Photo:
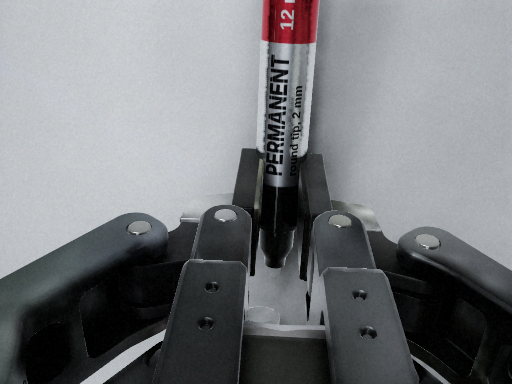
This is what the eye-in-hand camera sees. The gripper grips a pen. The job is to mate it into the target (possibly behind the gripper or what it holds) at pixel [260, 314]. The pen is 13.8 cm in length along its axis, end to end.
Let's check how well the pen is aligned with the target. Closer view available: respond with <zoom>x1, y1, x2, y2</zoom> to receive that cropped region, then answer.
<zoom>200, 190, 360, 350</zoom>
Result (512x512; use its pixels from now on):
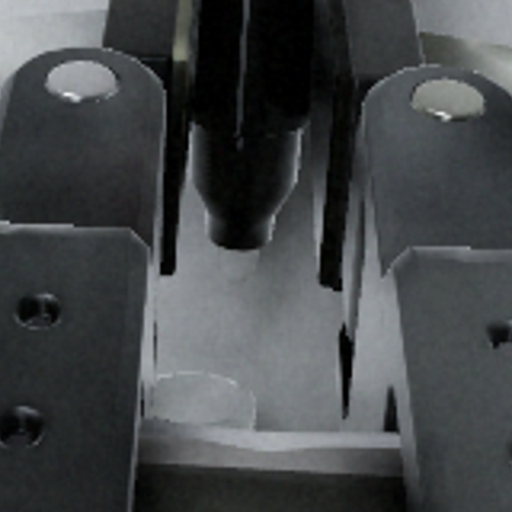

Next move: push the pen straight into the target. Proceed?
No. Swing the pen's tail end 11° away from the camera, pivoting on its leading end. Move the pen 4.2 mm left. Then guide it straight in.

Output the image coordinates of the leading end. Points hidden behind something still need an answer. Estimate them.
(235, 283)

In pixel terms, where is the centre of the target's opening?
(192, 398)

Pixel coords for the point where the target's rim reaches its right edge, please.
(247, 400)

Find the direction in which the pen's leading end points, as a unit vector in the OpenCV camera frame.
[-0.04, 0.92, 0.40]

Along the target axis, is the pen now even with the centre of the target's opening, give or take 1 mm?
No

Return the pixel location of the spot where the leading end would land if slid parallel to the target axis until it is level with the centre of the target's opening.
(232, 400)
